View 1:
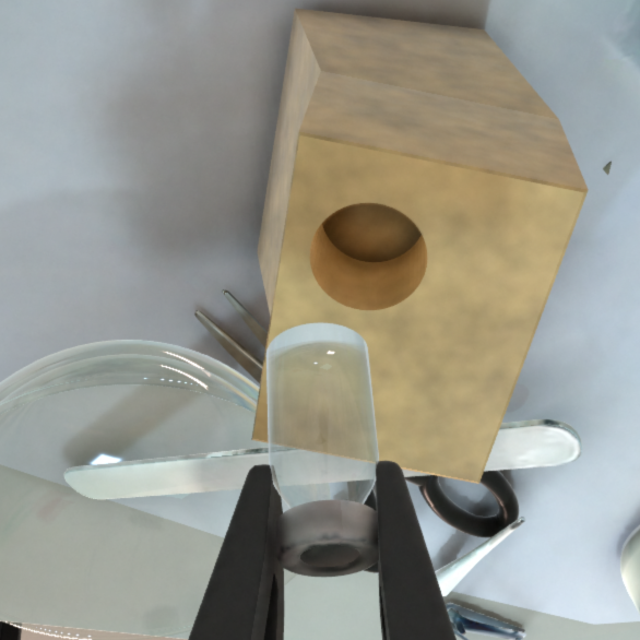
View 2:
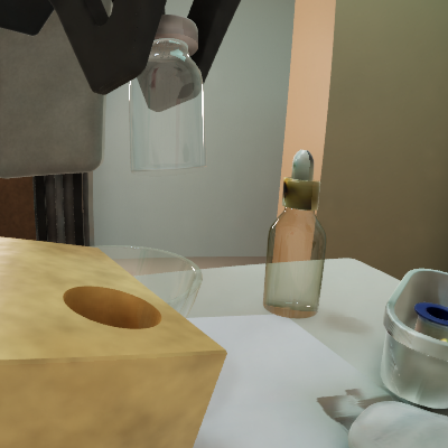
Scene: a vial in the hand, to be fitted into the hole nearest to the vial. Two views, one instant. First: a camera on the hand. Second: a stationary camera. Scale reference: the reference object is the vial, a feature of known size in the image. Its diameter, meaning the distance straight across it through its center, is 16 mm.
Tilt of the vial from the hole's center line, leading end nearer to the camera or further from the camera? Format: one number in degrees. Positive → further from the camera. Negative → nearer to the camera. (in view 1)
-21
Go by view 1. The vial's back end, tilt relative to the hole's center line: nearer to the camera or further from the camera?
further
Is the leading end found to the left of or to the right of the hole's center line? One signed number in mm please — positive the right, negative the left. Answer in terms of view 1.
-6
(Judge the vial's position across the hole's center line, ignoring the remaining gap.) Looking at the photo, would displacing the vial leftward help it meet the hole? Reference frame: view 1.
No
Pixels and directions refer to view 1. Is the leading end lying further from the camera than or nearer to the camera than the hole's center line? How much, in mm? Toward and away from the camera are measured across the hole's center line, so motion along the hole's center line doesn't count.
further, 3 mm
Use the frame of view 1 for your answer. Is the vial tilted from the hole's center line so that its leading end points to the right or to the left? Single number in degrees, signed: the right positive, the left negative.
-11
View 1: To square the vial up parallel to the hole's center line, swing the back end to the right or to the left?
left
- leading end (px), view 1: (317, 354)
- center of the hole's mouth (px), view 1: (368, 258)
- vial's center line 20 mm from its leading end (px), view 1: (324, 466)
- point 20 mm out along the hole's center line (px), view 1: (361, 312)
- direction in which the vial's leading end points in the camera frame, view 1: [-0.05, -0.84, 0.54]
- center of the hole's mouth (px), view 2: (112, 305)
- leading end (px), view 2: (169, 169)
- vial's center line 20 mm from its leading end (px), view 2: (166, 83)
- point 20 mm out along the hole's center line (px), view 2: (137, 213)
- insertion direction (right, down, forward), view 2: [-0.33, 0.90, 0.30]
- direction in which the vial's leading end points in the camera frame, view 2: [0.05, 0.98, 0.21]
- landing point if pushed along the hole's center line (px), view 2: (130, 300)
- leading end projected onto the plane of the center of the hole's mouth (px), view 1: (333, 268)
